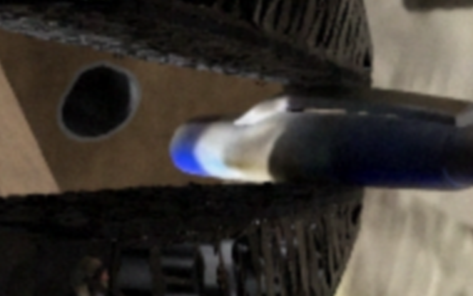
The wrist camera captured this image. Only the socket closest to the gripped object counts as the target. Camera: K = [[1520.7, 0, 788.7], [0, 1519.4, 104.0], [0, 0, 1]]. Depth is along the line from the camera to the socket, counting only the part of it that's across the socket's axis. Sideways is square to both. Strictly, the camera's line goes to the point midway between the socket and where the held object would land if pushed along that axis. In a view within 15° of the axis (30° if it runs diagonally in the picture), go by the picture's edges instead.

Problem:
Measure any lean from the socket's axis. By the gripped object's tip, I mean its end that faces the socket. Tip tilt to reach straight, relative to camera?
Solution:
10.5° toward the camera.
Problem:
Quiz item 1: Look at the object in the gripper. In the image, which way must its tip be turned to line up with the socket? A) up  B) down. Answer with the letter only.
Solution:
A
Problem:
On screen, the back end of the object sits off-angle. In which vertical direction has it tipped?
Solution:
Up
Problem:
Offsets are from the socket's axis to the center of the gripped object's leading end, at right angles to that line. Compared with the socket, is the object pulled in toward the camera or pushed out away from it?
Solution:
Pushed out
